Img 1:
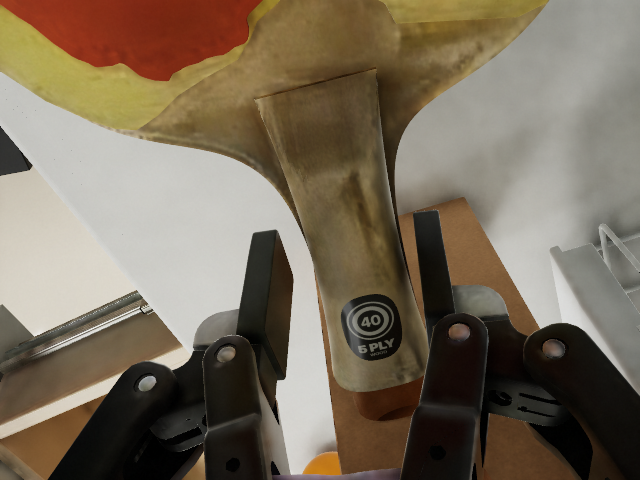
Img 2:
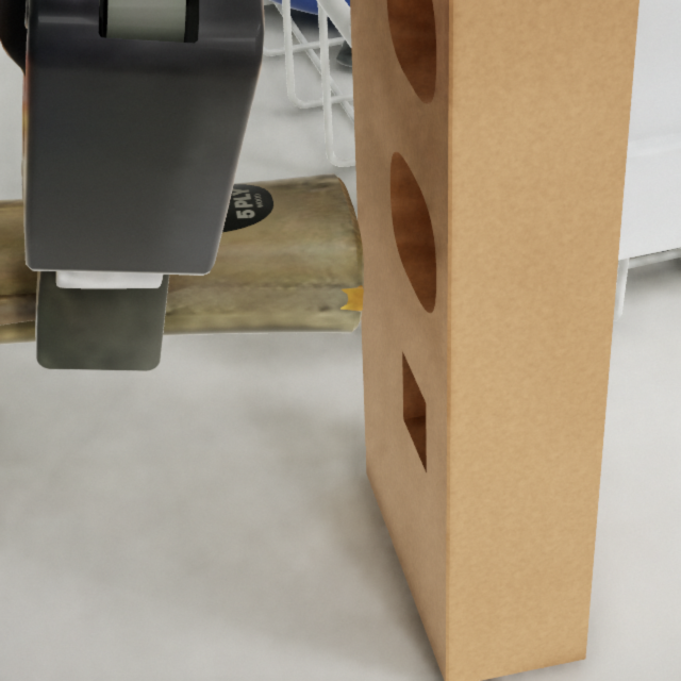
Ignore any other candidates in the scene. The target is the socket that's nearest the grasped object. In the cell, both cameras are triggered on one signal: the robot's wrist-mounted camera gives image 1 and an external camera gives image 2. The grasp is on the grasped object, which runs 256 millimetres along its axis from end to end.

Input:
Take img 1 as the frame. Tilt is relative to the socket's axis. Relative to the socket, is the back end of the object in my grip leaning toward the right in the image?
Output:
Yes
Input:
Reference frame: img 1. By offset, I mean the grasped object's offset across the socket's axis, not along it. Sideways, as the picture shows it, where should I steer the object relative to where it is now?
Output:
Further right
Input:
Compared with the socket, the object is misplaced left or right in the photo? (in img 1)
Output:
Left
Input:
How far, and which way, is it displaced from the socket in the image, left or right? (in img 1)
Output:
3.9 mm left
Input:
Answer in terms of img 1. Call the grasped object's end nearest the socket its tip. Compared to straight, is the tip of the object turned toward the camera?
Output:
No
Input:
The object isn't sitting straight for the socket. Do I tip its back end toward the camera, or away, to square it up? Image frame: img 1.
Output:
Away
